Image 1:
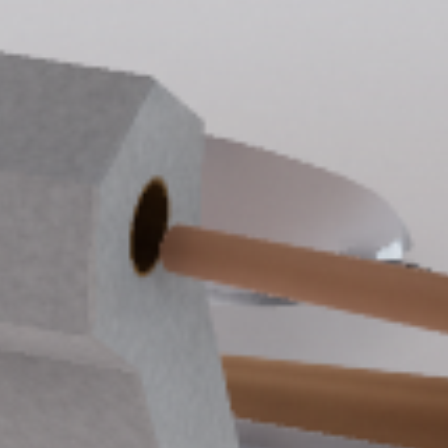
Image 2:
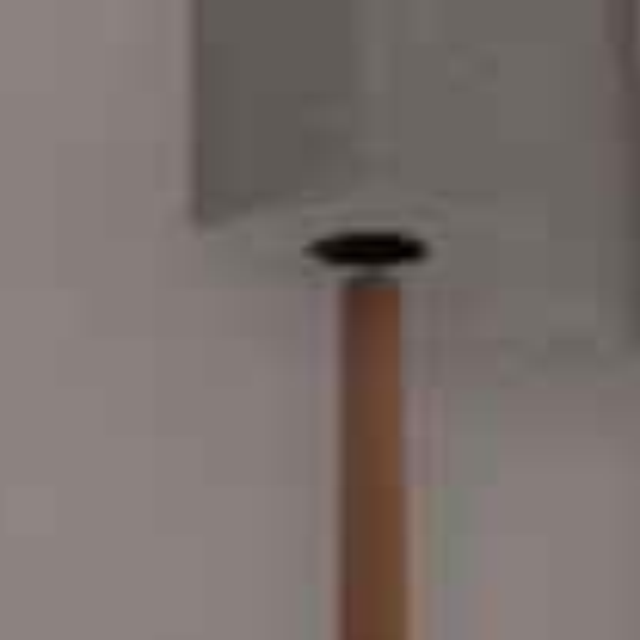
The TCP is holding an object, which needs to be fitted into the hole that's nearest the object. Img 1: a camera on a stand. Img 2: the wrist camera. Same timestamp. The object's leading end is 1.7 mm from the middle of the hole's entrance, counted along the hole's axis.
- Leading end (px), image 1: [166, 246]
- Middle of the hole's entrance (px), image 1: [149, 227]
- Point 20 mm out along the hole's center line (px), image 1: [355, 261]
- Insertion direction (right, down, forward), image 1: [-0.92, -0.14, 0.37]
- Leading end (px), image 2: [371, 277]
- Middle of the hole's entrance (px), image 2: [367, 250]
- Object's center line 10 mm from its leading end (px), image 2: [372, 402]
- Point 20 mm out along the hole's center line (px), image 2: [372, 507]
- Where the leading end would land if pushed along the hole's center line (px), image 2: [370, 256]
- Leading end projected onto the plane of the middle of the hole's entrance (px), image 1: [149, 243]

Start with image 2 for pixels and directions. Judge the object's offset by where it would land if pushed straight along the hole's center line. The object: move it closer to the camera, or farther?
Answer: Closer

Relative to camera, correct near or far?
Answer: Near

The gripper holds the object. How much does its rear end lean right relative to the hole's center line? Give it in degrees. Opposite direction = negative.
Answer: -1

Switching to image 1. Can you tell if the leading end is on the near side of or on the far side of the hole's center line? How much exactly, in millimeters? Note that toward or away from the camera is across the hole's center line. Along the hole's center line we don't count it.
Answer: 0.7 mm to the far side

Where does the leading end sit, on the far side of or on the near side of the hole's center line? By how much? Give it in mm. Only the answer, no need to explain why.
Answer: 0.7 mm to the far side
